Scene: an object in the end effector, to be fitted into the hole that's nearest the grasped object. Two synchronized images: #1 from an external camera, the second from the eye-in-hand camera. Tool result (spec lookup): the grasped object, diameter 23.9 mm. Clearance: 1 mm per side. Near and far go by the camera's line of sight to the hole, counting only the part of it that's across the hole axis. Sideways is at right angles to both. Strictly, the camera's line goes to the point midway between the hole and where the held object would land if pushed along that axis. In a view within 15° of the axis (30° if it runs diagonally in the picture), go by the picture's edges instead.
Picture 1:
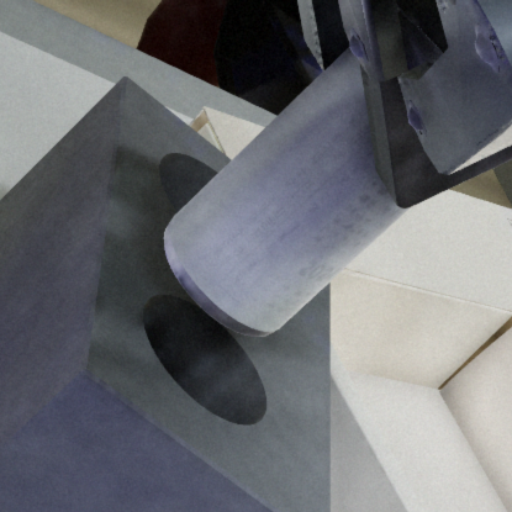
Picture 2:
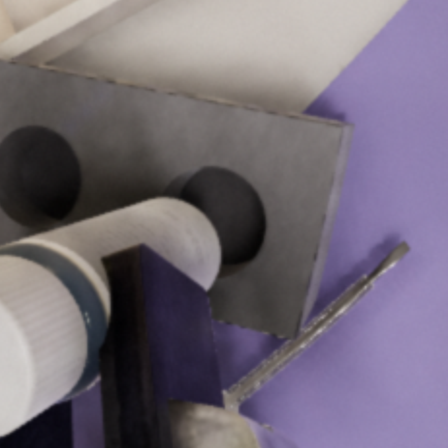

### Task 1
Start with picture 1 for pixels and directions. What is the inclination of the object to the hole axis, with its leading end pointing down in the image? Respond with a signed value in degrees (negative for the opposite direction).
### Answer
0
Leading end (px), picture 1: x=215, y=282
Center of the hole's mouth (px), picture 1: x=205, y=359
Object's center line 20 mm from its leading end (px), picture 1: x=302, y=201
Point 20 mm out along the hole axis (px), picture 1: x=292, y=279
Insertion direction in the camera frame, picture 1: [-0.69, 0.61, 0.39]
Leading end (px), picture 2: x=170, y=250
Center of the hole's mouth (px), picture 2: x=209, y=222
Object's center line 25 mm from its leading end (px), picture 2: x=126, y=274
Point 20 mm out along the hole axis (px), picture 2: x=182, y=237
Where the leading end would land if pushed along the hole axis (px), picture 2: x=182, y=243
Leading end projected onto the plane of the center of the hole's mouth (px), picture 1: x=177, y=318
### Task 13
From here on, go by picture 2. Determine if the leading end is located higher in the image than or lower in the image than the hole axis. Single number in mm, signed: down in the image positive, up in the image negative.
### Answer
+1.3
